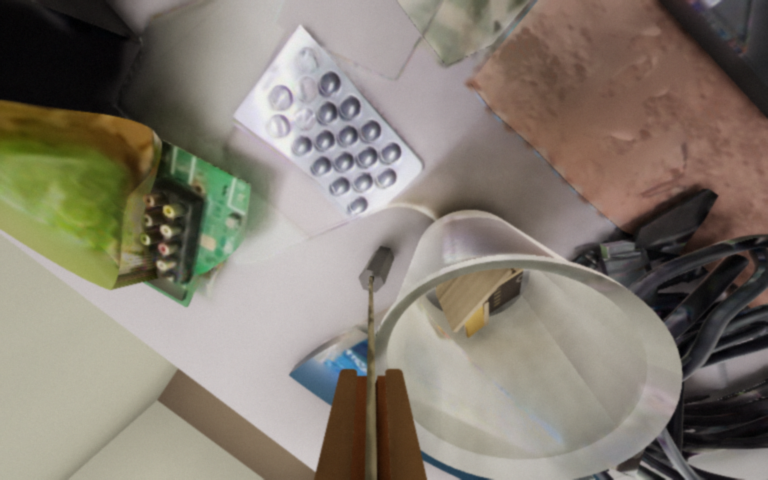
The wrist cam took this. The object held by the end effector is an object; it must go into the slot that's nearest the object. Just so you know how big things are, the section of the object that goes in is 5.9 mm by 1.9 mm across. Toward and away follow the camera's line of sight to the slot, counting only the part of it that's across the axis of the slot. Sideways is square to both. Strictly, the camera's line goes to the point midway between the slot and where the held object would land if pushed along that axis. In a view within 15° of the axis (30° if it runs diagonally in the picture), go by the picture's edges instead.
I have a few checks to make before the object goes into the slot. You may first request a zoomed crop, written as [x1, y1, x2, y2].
[310, 230, 410, 330]
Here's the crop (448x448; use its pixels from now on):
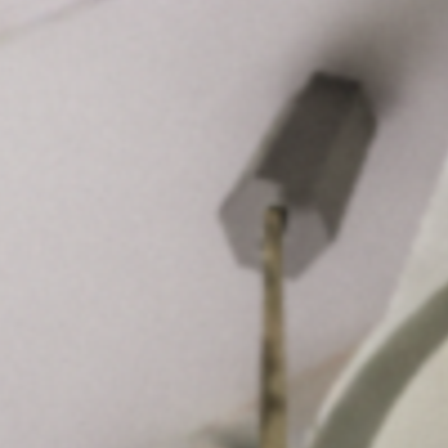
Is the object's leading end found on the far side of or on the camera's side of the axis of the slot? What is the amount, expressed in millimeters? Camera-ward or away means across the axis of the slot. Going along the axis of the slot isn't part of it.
camera's side, 3 mm
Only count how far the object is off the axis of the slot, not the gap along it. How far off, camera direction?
3 mm too close to the camera.
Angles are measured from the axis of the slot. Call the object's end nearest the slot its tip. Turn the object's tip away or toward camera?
toward
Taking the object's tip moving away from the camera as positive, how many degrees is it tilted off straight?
10°
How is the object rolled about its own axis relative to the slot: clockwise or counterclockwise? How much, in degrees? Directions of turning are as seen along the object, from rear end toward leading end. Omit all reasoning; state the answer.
counterclockwise, 9°
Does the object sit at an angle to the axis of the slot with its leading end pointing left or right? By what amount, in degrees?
left, 10°
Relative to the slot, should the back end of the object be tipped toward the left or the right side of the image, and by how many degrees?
Toward the left side, 10 degrees
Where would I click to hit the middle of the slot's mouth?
(274, 229)
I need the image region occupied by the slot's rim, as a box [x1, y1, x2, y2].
[260, 203, 288, 255]
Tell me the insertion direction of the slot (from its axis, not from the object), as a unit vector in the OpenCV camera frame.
[0.19, -0.32, 0.93]
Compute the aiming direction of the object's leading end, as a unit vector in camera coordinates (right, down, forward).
[-0.05, -0.24, 0.97]
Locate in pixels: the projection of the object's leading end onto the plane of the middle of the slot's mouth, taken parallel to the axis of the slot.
(275, 208)
